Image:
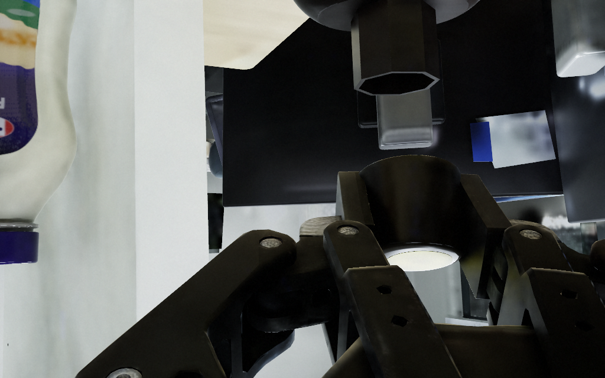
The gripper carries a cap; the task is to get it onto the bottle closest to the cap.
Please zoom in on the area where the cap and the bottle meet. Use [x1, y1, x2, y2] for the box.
[260, 20, 590, 350]
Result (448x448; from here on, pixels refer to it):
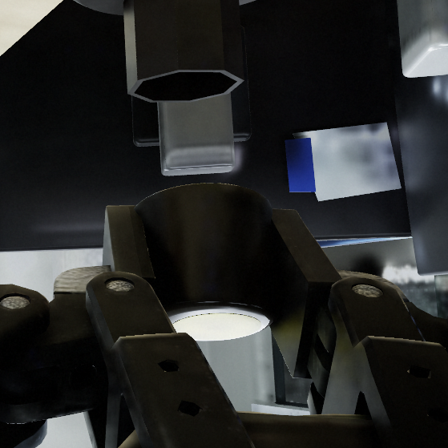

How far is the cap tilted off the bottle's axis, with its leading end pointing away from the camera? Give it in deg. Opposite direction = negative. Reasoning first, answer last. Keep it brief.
If it were straight, the cap would be seen about 83° from end-on
It's seen about 65° from end-on
Its back end leans 83 - 65 = 18° closer to the camera, so its leading end points farther from the camera
Final answer: 18

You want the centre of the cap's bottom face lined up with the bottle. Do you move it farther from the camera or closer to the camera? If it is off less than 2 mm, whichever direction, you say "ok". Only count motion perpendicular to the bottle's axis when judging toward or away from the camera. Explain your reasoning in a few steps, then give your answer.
Leading end at (200, 215), bottle at (184, 87)
Gap along the axis ≈ 29.2 mm
Pushed straight on, it lands at (192, 91)
Its miss has a component of 4.8 px farther from the camera
Scale that way ≈ 1.22 px/mm
Offset = 4.8 / 1.22 = 3.9 mm
Final answer: closer
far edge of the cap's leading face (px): (201, 242)
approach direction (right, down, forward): [-0.04, -0.99, 0.11]
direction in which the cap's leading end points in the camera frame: [0.02, -0.91, 0.42]
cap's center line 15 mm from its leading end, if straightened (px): (203, 280)
